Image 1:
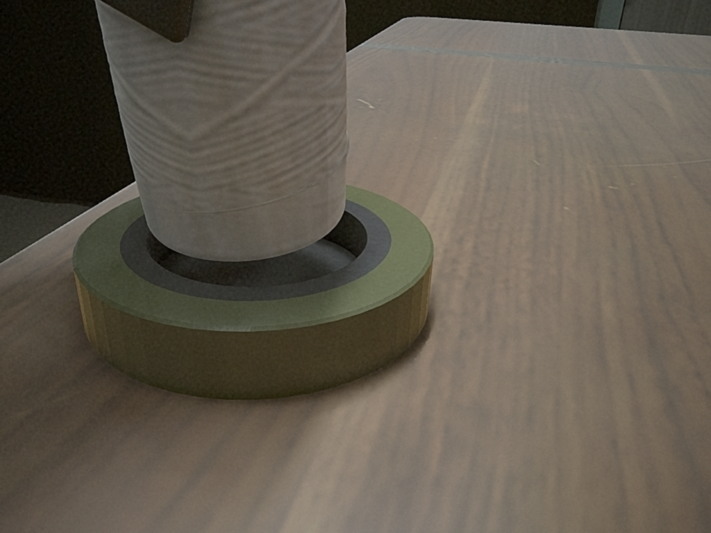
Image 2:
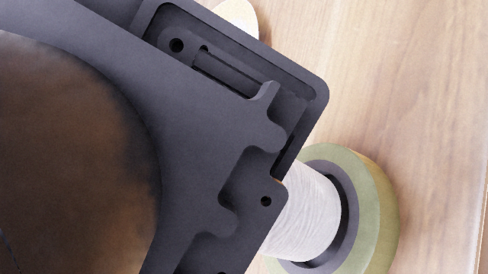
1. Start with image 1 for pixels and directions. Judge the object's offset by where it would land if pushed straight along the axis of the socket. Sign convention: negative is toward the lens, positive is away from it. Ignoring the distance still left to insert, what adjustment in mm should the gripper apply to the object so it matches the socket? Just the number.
-1
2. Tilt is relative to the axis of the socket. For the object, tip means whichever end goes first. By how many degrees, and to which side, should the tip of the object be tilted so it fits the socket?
3° to the left
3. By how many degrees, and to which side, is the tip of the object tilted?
3° to the right
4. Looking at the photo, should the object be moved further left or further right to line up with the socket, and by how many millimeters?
Further right, 2 mm
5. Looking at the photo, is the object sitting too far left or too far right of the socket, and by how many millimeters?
Too far left, 2 mm
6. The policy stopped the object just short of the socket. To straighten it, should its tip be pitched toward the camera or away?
Its tip should be pitched toward the camera.
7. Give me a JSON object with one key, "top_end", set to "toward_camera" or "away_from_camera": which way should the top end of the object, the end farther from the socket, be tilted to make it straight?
{"top_end": "away_from_camera"}
